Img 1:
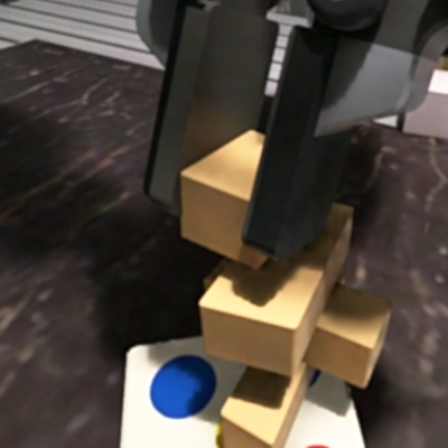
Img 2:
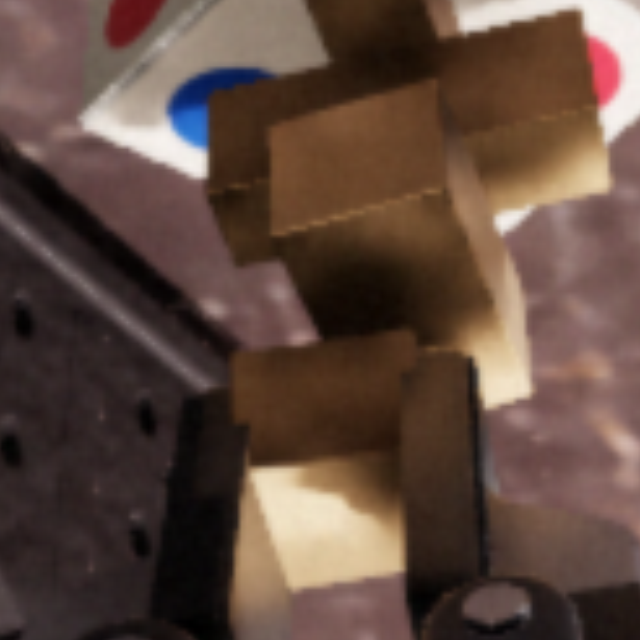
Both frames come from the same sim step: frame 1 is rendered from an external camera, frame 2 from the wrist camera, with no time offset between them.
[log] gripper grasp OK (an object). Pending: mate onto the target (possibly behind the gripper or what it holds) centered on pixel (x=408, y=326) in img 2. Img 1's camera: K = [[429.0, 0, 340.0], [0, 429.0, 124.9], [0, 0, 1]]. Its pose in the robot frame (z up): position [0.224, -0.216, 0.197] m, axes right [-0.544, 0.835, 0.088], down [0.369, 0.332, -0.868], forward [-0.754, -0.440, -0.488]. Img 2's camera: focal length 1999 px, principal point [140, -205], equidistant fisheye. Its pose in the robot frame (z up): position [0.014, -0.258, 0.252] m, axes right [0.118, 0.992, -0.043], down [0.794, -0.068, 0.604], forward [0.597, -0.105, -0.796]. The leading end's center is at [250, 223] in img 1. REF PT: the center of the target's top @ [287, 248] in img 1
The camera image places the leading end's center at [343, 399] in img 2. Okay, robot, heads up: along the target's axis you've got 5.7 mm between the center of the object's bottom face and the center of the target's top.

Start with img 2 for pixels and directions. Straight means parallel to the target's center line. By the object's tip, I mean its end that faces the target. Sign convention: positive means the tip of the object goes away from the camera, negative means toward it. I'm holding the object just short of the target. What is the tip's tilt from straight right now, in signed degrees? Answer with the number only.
4

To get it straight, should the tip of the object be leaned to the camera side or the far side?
Lean it 4° to the camera side.

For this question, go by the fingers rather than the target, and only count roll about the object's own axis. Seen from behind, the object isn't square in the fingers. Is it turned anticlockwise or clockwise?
anticlockwise

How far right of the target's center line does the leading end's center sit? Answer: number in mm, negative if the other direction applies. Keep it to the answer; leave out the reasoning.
-6.7

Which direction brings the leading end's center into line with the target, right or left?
Right

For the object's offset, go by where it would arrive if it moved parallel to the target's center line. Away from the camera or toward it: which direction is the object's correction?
Toward the camera.

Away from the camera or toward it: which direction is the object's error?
Away from the camera.

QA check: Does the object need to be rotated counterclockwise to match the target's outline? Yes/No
Yes
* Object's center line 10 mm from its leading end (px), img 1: [252, 182]
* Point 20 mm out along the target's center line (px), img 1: [290, 169]
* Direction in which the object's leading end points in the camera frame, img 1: [-0.14, 0.88, 0.45]
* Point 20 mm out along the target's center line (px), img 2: [418, 496]
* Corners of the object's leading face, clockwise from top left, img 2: [229, 351], [409, 317], [449, 443], [281, 474]
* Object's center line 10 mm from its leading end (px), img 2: [347, 480]
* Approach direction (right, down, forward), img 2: [0.04, -0.60, 0.80]
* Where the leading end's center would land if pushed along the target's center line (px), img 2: [341, 353]
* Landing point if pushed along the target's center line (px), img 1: [250, 243]
